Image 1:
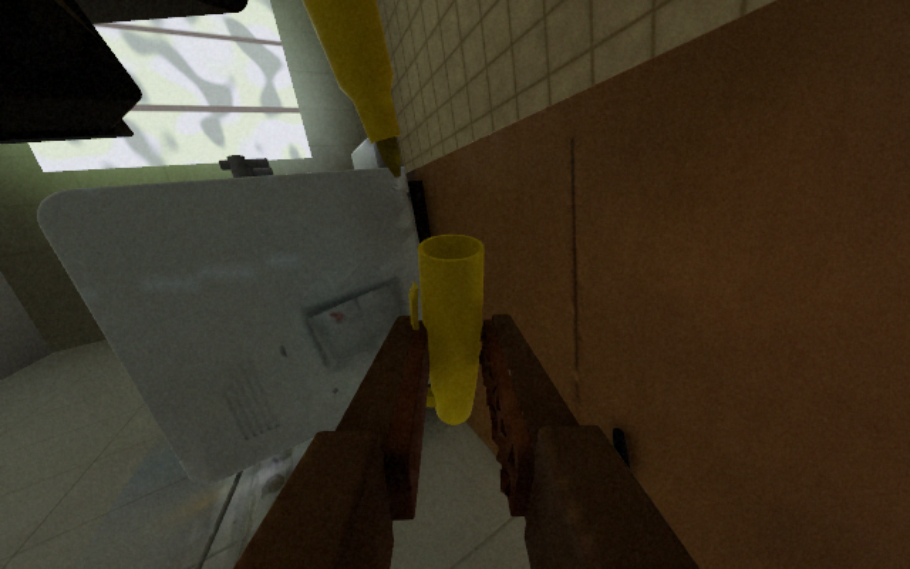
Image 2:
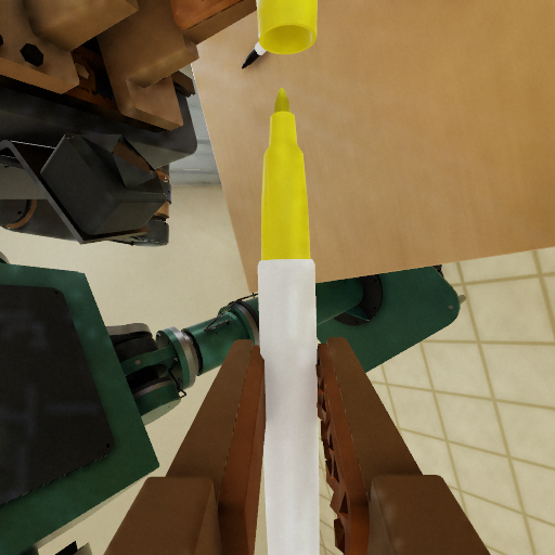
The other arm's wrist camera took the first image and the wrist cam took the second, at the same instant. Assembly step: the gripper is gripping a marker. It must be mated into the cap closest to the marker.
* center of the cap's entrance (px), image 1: [450, 246]
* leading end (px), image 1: [397, 176]
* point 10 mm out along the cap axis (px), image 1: [450, 194]
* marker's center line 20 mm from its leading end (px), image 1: [350, 31]
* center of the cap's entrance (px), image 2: [287, 40]
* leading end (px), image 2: [281, 89]
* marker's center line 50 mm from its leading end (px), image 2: [287, 326]
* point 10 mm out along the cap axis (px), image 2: [288, 89]
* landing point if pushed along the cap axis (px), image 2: [279, 15]
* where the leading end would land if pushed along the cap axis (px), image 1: [405, 245]
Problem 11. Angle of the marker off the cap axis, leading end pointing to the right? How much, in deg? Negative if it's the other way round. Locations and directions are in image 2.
0.2
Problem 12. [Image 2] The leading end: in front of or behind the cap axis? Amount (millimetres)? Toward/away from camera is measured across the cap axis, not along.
in front, 9.0 mm
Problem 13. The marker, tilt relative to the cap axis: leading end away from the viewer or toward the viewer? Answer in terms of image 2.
away
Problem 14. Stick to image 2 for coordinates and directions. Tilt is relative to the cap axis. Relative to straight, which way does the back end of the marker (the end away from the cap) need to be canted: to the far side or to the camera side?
Far side
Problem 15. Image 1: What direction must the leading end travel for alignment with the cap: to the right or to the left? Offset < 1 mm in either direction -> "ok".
right
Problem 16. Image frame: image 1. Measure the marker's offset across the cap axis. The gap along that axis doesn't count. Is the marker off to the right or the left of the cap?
It's off to the left.
